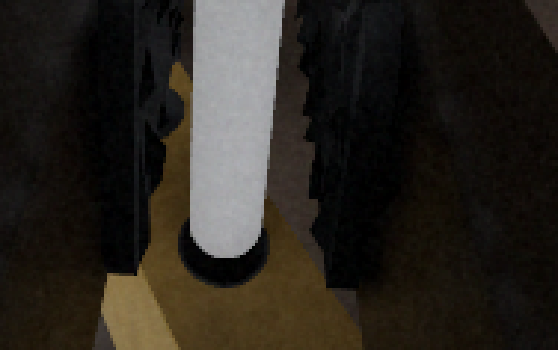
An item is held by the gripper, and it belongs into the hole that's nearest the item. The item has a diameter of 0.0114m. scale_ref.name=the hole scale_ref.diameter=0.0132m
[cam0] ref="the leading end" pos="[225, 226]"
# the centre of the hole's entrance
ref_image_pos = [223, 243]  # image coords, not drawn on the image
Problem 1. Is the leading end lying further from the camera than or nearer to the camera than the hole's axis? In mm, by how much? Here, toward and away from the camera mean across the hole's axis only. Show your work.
Leading end at [225, 226], hole at [223, 243]
Gap along the axis ≈ 1.9 mm
Pushed straight in, it lands at [225, 234]
Its miss has a component of 9.3 px further from the camera
Scale that way ≈ 5.73 px/mm
Offset = 9.3 / 5.73 = 1.6 mm
Answer: further, 1.6 mm
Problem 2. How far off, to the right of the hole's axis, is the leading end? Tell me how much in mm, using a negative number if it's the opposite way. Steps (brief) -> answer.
Leading end at [225, 226], hole at [223, 243]
Gap along the axis ≈ 1.9 mm
Pushed straight in, it lands at [225, 234]
Its miss has a component of 0.6 px to the right
Scale that way ≈ 6.3 px/mm
Offset = 0.6 / 6.3 = 0.1 mm
Answer: +0.1
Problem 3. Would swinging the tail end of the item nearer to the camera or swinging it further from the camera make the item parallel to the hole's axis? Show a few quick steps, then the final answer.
If it were straight, the item would be seen about 37° from end-on
It's seen about 33° from end-on
Its tail end leans 37 - 33 = 4° nearer to the camera, so its leading end points further from the camera
Answer: further
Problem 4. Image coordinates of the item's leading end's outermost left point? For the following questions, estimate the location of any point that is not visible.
[189, 223]
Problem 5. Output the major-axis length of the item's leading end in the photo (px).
72 px
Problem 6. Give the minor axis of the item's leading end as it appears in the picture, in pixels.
67 px
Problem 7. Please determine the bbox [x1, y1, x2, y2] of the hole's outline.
[181, 206, 265, 283]
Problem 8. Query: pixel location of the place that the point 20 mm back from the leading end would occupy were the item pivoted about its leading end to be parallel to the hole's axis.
[231, 136]
